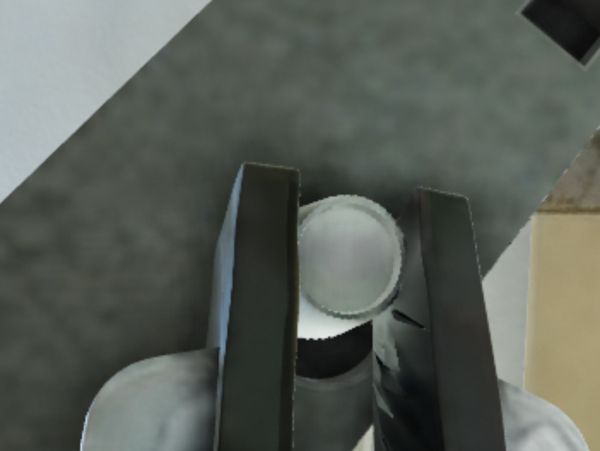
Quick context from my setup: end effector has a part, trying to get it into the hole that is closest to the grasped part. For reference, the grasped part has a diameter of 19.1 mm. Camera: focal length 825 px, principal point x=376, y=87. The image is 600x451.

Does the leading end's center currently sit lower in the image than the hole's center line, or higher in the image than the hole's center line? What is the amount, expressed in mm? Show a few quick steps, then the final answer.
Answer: Leading end at x=315, y=271, hole at x=328, y=310
Gap along the axis ≈ 1.2 mm
Pushed straight in, it lands at x=315, y=271
Its miss has a component of 39.0 px toward the top of the picture
Scale that way ≈ 7.09 px/mm
Offset = 39.0 / 7.09 = 5.5 mm
Answer: higher, 5.5 mm

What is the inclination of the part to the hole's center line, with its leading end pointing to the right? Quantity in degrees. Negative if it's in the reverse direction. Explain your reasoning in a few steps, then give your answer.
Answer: Leading end at x=315, y=271
10 mm back along its center line: x=331, y=265
If it were straight, that would be at x=322, y=265
The difference has a component of 9.3 px to the right
At about 7.49 px/mm, that's 9.3 / 7.49 = 1.2 mm
Its back end leans asin(1.2 / 10) = 7° that way, so its leading end points to the left
Answer: -7

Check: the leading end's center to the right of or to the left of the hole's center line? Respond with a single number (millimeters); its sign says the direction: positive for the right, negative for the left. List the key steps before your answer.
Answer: Leading end at x=315, y=271, hole at x=328, y=310
Gap along the axis ≈ 1.2 mm
Pushed straight in, it lands at x=315, y=271
Its miss has a component of 13.6 px to the left
Scale that way ≈ 6.88 px/mm
Offset = 13.6 / 6.88 = 2.0 mm
Answer: -2.0
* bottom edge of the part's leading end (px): x=314, y=340
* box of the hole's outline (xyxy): [259, 241, 395, 383]
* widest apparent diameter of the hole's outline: 142 px
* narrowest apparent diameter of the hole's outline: 135 px
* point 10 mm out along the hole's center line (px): x=335, y=308
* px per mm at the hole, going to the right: 6.9
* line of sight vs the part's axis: 13°
